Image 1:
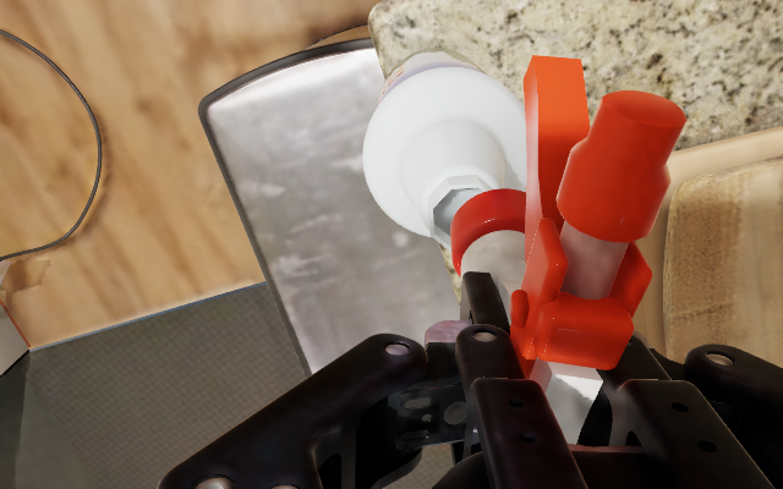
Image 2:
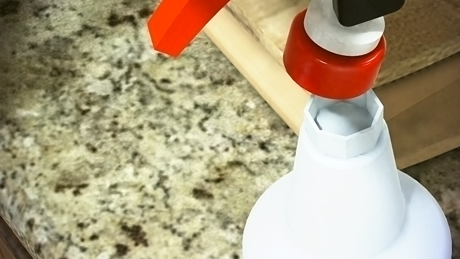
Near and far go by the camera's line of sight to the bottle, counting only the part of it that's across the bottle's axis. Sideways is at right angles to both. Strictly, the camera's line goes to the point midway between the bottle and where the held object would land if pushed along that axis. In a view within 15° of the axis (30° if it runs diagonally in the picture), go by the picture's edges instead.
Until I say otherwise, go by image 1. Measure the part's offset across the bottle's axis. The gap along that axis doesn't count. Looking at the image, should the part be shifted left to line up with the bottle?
Yes
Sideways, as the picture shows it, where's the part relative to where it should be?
Too far right
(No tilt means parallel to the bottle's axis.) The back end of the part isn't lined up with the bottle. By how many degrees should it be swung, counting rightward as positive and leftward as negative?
+6°
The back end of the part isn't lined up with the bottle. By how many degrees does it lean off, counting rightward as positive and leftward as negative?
-6°
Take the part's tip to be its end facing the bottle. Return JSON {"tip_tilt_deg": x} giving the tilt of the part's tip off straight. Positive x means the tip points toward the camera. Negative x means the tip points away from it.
{"tip_tilt_deg": 14}
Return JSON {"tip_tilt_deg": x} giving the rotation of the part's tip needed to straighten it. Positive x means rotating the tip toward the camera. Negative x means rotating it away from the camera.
{"tip_tilt_deg": -14}
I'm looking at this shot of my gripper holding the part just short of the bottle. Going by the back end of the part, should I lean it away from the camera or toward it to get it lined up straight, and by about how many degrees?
Toward the camera, 14°
